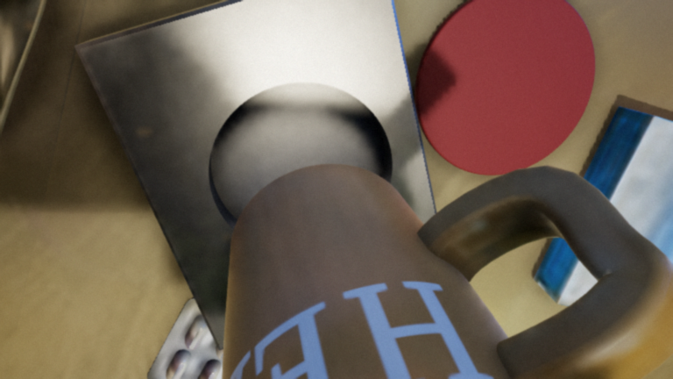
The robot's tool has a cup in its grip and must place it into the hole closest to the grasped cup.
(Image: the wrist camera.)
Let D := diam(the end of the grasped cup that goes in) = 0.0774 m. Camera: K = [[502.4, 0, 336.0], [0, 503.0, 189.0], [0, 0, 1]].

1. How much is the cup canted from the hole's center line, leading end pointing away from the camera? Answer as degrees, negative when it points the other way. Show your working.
Leading end at [321, 238]
50 mm back along its center line: [349, 328]
If it were straight, that would be at [342, 309]
The difference has a component of 21.5 px further from the camera
At about 2.4 px/mm, that's 21.5 / 2.4 = 9.0 mm
Its tail end leans asin(9.0 / 50) = 10° that way, so its leading end points nearer to the camera
Answer: -10
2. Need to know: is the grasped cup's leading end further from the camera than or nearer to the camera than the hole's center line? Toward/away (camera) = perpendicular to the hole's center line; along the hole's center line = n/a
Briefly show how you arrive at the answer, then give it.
Leading end at [321, 238], hole at [303, 174]
Gap along the axis ≈ 12.9 mm
Pushed straight in, it lands at [317, 225]
Its miss has a component of 52.6 px further from the camera
Scale that way ≈ 2.09 px/mm
Offset = 52.6 / 2.09 = 25.2 mm
Answer: further
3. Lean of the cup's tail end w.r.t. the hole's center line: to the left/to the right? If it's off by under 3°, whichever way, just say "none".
none
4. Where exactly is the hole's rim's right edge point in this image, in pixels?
[390, 149]
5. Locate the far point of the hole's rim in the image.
[325, 250]
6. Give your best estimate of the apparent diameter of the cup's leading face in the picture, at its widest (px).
176 px
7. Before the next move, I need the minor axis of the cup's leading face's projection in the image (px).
137 px
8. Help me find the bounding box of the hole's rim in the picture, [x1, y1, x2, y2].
[208, 82, 392, 254]
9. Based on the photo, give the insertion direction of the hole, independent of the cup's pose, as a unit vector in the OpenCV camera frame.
[-0.16, -0.38, 0.91]
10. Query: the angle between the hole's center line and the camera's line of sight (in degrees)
22°
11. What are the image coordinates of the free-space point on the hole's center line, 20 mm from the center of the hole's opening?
[308, 192]
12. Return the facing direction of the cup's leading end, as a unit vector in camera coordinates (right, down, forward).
[-0.21, -0.53, 0.82]
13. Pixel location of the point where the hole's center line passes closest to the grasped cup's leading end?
[306, 185]
